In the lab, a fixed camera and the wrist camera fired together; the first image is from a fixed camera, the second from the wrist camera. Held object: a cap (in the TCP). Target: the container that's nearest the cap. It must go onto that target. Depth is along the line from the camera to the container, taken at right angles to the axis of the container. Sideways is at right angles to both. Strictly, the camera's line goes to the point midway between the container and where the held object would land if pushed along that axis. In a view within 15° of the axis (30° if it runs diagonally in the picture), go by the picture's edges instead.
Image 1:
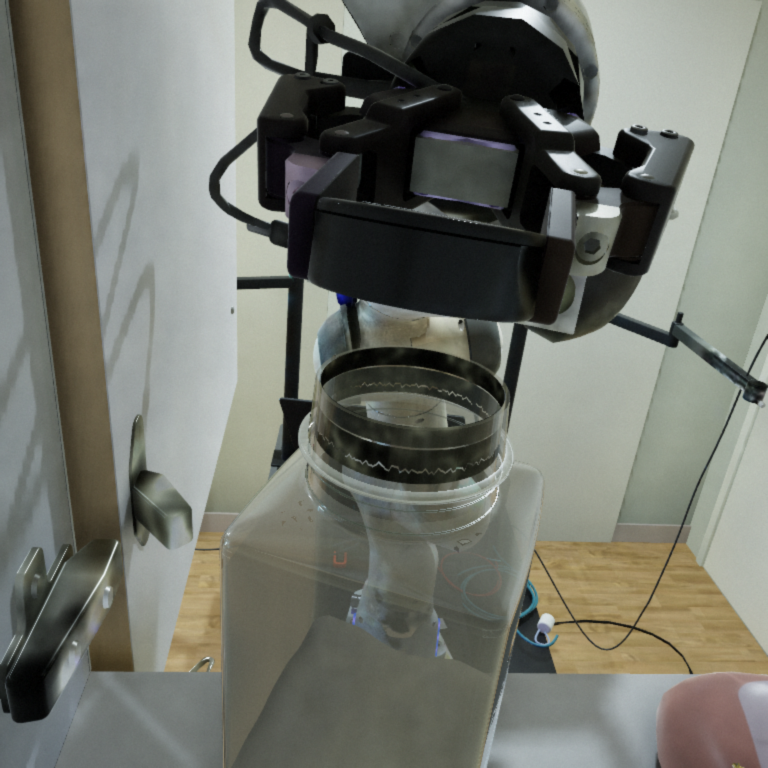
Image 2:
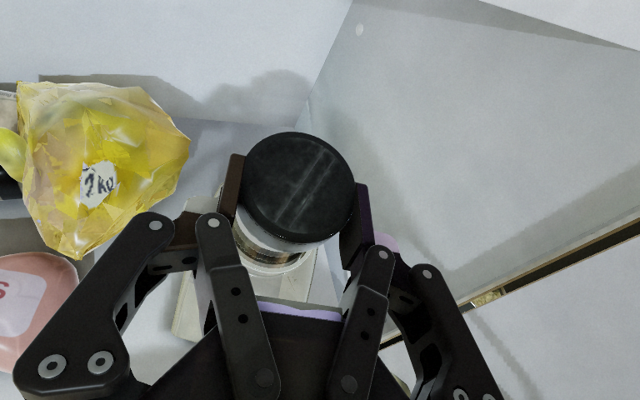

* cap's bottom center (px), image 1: (419,297)
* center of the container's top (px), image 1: (412,382)
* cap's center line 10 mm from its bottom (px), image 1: (427,255)
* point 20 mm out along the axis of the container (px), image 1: (421,306)
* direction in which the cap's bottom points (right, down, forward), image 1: [-0.16, 0.96, 0.24]
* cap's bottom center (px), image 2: (290,198)
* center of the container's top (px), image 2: (277,213)
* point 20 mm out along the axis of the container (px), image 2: (288,193)
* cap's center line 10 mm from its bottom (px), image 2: (295,191)
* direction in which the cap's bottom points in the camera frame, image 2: [-0.31, 0.35, 0.88]
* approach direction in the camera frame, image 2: [-0.36, 0.53, 0.77]
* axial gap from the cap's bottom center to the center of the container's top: 21.1 mm
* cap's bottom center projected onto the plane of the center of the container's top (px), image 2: (278,219)
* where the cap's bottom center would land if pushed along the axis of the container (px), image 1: (410,376)

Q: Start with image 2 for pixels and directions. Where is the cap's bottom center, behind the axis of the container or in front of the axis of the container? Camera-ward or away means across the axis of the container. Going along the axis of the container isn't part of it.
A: in front

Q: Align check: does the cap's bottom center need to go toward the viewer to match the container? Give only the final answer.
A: no

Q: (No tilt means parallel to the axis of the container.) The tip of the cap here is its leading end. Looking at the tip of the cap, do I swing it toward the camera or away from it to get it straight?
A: Toward

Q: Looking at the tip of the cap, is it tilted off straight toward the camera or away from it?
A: Away

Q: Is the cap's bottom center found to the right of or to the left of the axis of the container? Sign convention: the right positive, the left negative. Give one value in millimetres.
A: 2.3

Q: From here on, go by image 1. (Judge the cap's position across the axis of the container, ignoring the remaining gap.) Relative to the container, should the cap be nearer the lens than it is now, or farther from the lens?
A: Nearer
